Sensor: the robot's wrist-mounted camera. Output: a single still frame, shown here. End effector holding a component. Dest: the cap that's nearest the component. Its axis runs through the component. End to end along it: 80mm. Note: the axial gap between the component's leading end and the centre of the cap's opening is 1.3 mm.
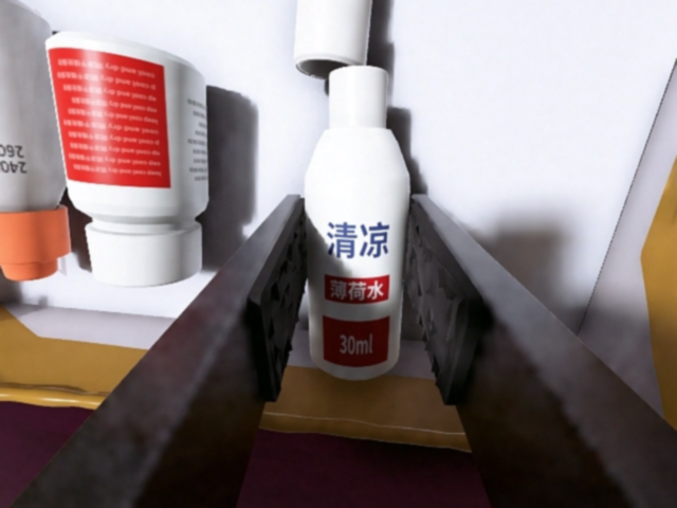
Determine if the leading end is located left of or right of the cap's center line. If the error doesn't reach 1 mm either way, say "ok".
Right
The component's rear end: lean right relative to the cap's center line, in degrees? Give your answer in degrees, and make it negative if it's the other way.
6
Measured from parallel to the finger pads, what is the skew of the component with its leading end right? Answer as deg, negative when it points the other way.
0
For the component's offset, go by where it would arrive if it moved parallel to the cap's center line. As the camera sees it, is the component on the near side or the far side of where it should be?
the near side
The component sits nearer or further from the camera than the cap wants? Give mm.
Nearer, 5.0 mm.
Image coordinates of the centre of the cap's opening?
(329, 70)
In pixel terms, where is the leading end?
(358, 74)
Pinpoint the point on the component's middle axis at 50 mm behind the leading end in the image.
(355, 266)
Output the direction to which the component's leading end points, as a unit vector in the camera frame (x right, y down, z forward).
[0.00, -0.96, -0.29]
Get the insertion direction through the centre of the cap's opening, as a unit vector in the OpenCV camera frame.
[0.10, -0.96, -0.28]
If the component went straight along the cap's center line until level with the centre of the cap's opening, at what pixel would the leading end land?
(359, 68)
